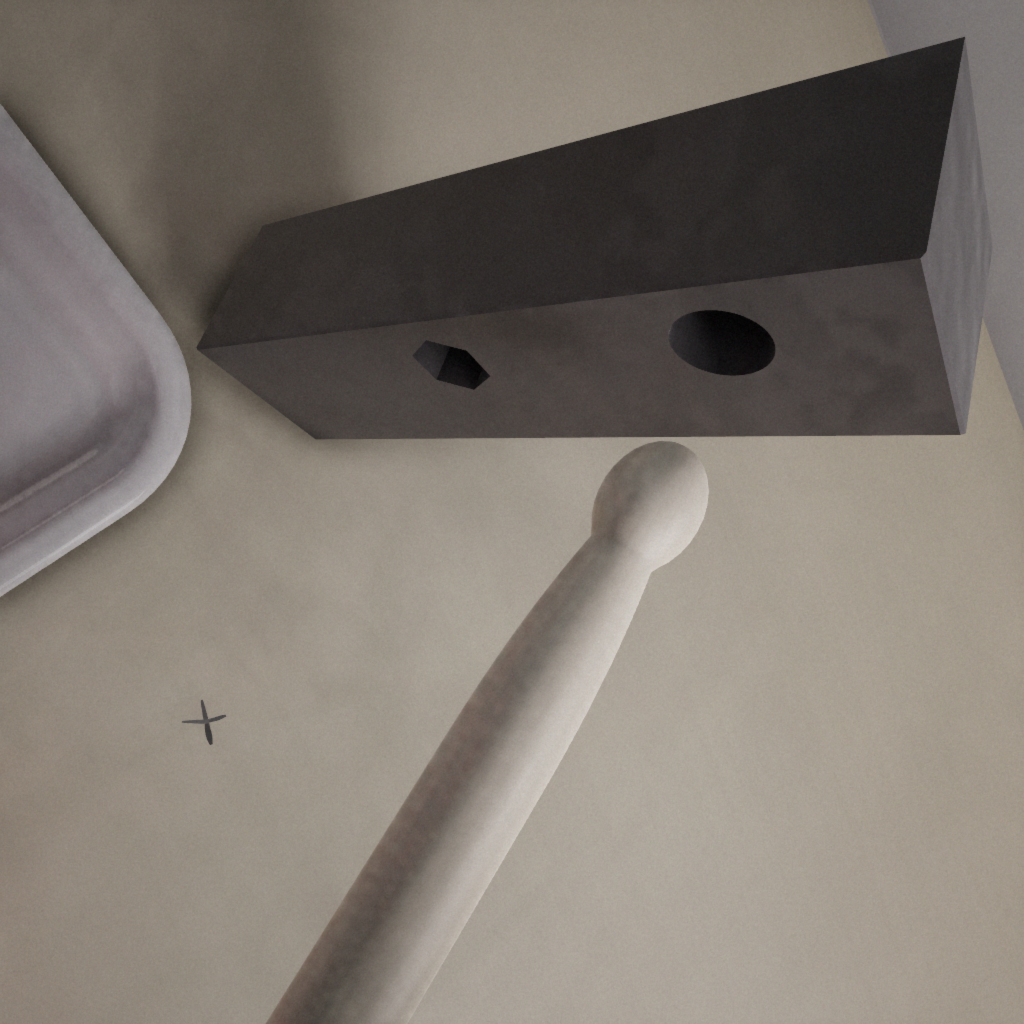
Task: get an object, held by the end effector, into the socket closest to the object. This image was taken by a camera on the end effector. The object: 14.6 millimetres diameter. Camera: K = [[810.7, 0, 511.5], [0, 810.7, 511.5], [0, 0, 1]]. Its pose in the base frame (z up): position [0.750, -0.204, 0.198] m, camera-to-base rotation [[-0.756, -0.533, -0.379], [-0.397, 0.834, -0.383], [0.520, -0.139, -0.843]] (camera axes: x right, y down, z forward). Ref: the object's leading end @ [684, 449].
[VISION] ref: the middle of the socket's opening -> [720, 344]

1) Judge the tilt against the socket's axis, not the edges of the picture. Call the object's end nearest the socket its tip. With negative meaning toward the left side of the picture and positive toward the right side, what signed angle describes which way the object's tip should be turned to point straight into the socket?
-14°

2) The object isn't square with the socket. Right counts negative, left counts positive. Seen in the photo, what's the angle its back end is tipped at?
14°

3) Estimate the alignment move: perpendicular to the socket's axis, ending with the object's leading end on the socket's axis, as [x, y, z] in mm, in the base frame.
[0.7, 0.1, 2.6]

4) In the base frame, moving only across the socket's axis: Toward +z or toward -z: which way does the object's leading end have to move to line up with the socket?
+z

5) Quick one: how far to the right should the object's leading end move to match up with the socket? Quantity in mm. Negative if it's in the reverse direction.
1

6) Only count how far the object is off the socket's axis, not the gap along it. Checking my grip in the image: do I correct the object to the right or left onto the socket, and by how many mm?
Right, 1 mm

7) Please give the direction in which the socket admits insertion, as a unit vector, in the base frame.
[0.11, -0.99, 0.00]

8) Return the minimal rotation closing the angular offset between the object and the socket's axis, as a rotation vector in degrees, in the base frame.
[12, 1, 9]

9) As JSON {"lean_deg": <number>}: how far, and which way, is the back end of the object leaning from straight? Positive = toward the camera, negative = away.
{"lean_deg": -4}

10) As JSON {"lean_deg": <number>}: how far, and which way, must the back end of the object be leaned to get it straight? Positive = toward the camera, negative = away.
{"lean_deg": 4}

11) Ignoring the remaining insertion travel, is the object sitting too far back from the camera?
Yes.

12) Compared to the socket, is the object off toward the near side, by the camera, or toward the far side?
Toward the far side, 2 mm.

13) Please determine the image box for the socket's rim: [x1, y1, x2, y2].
[668, 310, 775, 375]

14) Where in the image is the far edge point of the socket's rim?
[712, 373]

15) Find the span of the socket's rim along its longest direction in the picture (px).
108

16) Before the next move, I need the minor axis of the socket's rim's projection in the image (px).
63

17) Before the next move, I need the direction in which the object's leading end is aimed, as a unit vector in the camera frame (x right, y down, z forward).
[0.53, -0.82, 0.22]

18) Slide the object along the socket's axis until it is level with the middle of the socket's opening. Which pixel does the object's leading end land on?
[711, 352]
